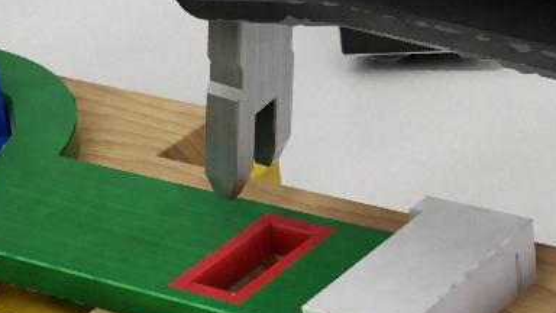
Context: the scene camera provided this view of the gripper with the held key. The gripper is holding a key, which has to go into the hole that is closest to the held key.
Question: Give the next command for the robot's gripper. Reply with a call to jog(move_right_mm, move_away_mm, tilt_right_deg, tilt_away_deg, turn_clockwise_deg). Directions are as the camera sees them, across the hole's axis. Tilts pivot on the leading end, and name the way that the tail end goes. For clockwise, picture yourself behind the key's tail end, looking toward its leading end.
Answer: jog(-0.4, -11.7, -7, 5, 7)
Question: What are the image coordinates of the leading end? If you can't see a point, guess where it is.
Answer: (247, 179)
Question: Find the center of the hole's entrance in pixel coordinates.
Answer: (254, 257)
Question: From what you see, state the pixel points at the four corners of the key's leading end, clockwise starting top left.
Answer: (211, 198), (262, 153), (283, 160), (232, 205)
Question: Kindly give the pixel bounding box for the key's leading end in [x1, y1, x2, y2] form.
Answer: [211, 153, 283, 205]
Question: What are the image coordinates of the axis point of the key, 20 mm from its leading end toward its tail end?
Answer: (251, 51)
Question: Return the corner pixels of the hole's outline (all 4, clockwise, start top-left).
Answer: (195, 280), (272, 224), (310, 234), (235, 290)
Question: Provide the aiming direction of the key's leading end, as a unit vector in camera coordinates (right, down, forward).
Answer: [-0.05, 0.88, 0.48]
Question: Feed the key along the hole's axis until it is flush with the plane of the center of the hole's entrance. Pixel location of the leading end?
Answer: (252, 218)
